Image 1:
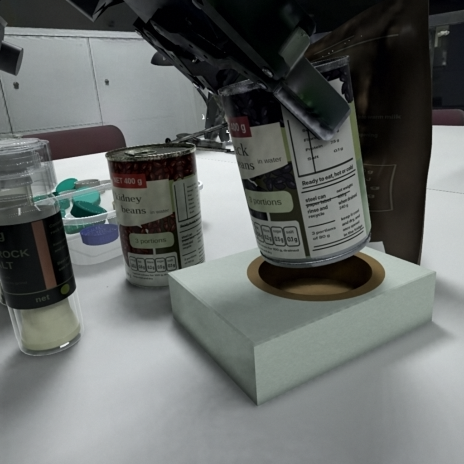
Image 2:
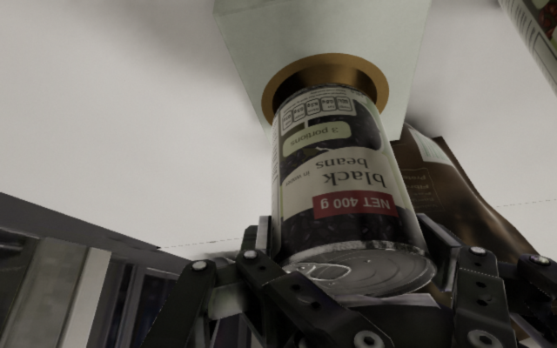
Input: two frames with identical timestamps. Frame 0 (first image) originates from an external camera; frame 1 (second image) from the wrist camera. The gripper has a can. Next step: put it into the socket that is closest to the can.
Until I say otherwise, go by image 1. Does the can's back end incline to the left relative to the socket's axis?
yes
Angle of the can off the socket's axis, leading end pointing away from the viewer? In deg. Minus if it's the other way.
3.7
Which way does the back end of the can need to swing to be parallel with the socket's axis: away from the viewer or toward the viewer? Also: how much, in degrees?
3.7 degrees away
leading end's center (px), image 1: x=314, y=241
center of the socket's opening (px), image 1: x=313, y=269
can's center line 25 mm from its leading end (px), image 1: x=307, y=206
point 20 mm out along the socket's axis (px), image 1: x=313, y=241
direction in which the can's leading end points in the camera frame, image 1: [0.24, 0.91, 0.35]
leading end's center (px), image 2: x=323, y=127
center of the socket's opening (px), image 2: x=323, y=105
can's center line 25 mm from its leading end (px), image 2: x=328, y=153
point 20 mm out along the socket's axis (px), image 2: x=325, y=127
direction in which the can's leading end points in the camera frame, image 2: [-0.02, -0.78, 0.63]
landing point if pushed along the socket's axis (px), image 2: x=321, y=105
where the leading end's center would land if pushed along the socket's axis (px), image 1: x=314, y=269
